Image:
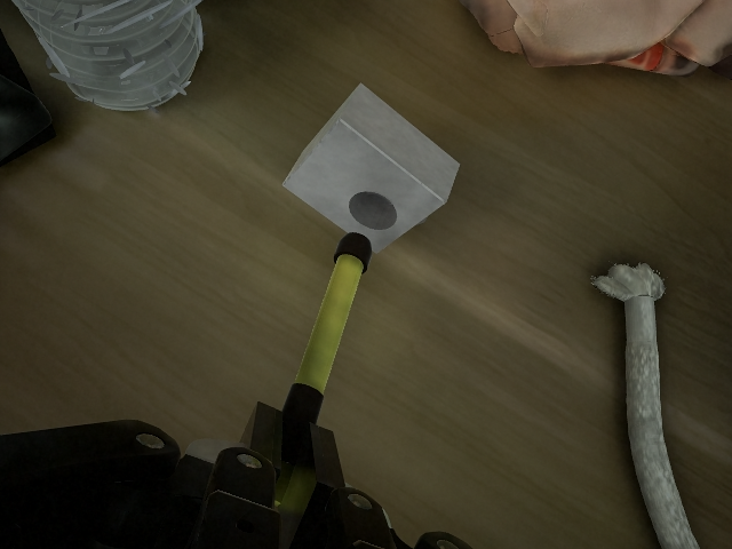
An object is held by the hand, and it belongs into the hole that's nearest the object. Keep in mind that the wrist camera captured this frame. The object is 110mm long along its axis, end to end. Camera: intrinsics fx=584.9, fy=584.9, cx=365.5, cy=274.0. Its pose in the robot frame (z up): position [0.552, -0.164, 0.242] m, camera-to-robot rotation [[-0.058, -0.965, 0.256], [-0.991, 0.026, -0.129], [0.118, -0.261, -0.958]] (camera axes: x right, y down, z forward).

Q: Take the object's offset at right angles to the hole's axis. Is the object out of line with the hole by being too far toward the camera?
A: Yes
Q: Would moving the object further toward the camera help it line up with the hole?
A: No
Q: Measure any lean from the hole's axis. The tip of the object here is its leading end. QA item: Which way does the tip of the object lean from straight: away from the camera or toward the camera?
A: The tip leans 3° toward the camera.
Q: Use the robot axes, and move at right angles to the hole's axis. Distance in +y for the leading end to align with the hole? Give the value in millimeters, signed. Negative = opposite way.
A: 0
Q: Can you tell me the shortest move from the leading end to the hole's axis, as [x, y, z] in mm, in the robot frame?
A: [-1.0, 0.4, -3.1]
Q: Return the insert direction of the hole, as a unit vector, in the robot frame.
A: [0.85, -0.41, -0.33]
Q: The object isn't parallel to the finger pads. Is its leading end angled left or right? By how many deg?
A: right, 4°
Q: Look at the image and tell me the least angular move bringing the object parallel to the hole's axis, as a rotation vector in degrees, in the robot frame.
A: [1, 3, 0]
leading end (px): (357,242)
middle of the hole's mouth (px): (372,211)
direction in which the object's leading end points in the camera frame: [0.32, -0.77, 0.55]
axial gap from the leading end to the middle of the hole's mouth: 18 mm
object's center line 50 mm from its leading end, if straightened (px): (299,369)
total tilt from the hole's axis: 3°
